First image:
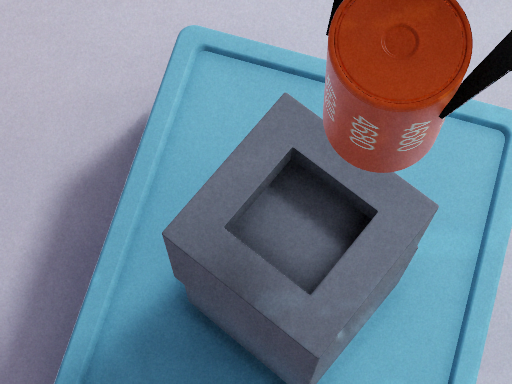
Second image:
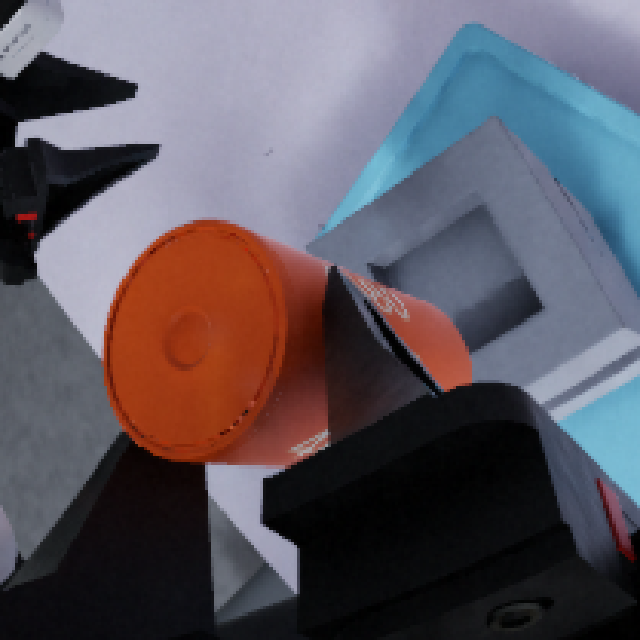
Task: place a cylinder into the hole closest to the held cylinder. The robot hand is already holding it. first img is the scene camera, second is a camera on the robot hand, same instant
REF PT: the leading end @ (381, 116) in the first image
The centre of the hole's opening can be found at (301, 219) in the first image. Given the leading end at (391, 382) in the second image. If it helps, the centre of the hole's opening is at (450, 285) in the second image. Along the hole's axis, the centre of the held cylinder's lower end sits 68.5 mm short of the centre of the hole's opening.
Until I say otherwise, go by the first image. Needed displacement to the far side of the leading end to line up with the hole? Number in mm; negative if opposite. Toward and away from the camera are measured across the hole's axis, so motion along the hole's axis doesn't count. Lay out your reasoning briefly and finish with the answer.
The first image: leading end at (381, 116), hole at (301, 219)
The second image: leading end at (391, 382), hole at (450, 285)
Let g be the gap along the axis, d the offset away from the first image's camera, and s the offset to the right in the first image
s ≈ 22.9 mm
In the first image it looks 45.1 mm out along the axis: 0.3 g + 0.95 d - 0.08 s = 45.1
In the second image it looks 5.8 mm out along the axis: 0.37 g - 0.9 d + 0.25 s = 5.8
Solving: g = 68.1 mm, d = 27.9 mm
Answer: -27.9
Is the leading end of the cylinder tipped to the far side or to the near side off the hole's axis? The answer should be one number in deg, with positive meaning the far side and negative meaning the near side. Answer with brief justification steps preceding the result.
Leading end at (381, 116)
50 mm back along its center line: (392, 73)
If it were straight, that would be at (398, 61)
The difference has a component of 12.4 px to the near side
At about 2.59 px/mm, that's 12.4 / 2.59 = 4.8 mm
Its rear end leans asin(4.8 / 50) = 6° that way, so its leading end points to the far side
Answer: 6
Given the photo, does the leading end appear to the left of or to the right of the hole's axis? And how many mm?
22.9 mm right
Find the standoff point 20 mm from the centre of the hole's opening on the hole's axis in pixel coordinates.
(303, 205)
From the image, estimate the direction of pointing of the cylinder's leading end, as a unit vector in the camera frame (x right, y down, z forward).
[0.04, 0.23, 0.97]
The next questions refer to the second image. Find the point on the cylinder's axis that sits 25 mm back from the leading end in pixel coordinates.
(342, 372)
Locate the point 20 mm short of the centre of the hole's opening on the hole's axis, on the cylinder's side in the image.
(430, 277)
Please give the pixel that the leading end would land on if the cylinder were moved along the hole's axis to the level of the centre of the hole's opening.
(473, 384)
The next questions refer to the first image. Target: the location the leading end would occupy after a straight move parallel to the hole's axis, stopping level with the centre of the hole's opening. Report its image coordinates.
(363, 174)
